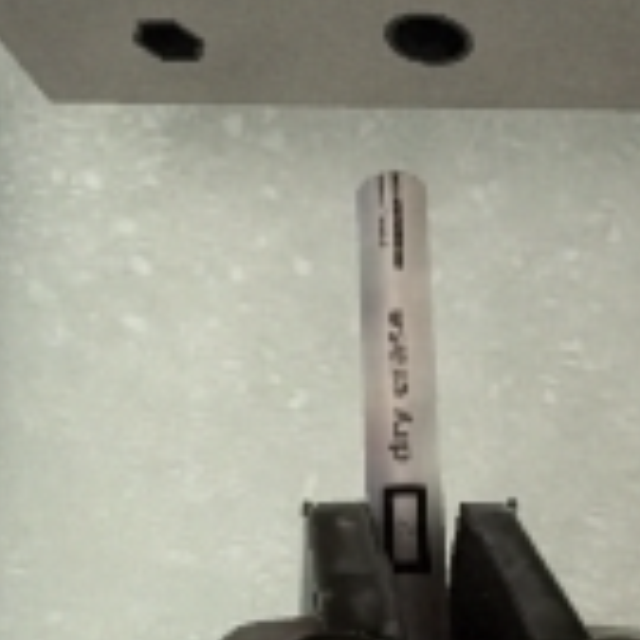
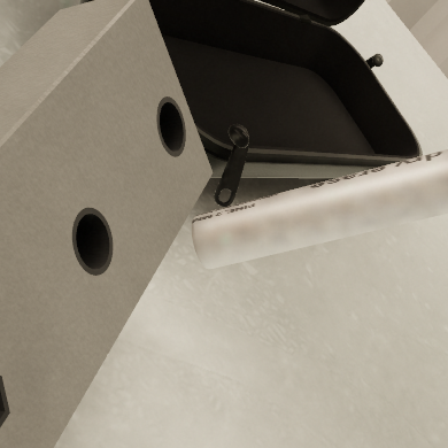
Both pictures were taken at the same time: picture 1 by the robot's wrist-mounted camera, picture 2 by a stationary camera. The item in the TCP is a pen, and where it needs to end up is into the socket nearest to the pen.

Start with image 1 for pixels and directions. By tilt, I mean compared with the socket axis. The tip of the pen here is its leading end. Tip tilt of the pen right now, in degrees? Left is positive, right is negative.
+13.4°
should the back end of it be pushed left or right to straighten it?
left
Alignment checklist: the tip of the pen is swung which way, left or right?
left
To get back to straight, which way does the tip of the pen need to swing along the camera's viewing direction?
Toward the camera
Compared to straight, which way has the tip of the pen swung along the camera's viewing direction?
Away from the camera
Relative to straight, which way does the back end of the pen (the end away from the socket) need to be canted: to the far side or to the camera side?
Far side
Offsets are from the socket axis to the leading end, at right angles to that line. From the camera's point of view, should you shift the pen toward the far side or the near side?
The near side
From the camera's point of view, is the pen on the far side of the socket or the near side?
The far side
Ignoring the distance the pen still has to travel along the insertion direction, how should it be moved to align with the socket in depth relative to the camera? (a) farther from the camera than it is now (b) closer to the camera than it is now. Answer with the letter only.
b
